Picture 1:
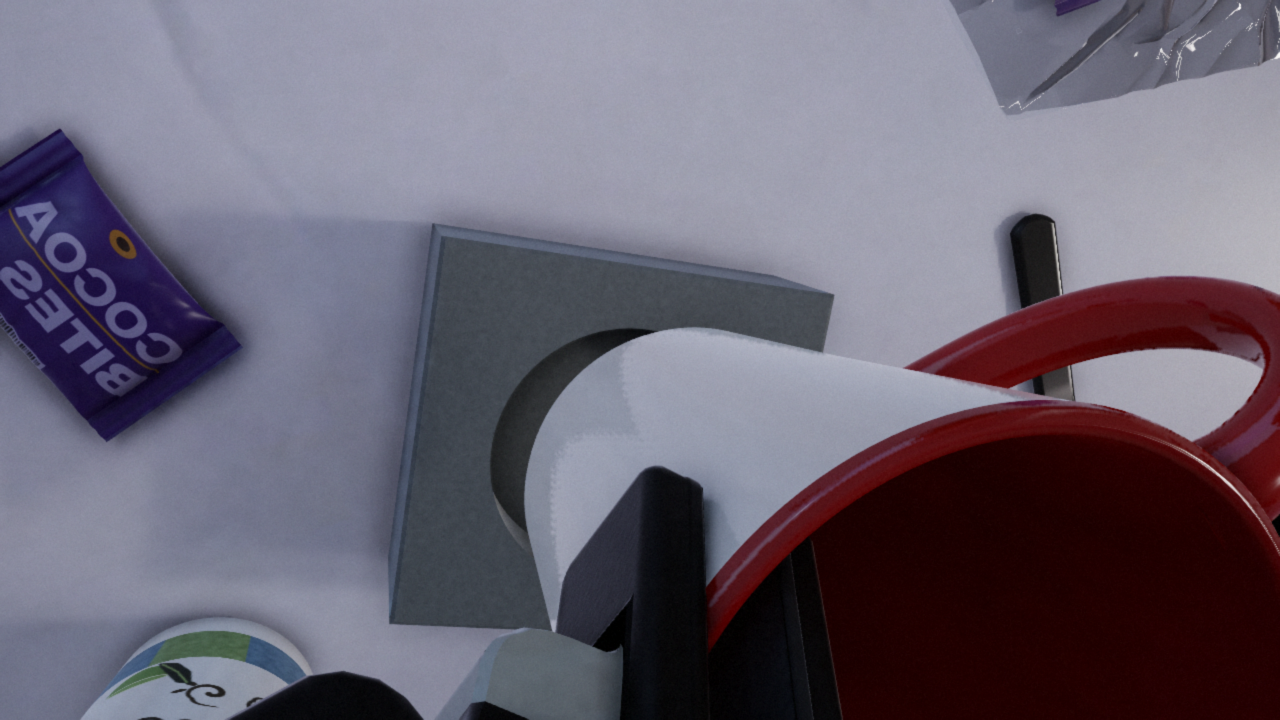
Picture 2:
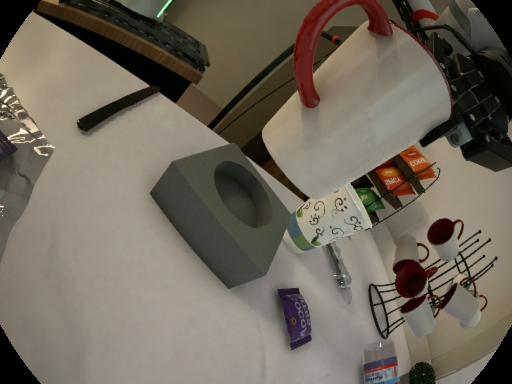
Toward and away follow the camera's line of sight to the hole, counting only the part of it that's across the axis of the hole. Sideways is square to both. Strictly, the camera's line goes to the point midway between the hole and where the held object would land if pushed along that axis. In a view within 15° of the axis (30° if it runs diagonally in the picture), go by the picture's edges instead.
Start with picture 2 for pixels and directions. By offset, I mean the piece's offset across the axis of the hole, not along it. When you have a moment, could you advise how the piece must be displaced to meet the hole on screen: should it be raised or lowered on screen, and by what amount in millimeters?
Raised, 3.8 mm
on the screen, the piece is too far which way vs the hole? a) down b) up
a
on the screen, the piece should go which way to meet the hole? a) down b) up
b
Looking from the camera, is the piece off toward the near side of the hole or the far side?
Near side
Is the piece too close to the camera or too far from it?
Too close
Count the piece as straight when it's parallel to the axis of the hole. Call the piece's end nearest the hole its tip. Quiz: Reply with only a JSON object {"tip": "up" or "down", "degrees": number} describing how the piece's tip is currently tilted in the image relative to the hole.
{"tip": "down", "degrees": 2}
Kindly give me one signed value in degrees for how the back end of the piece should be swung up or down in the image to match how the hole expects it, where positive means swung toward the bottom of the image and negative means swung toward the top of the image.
+2°
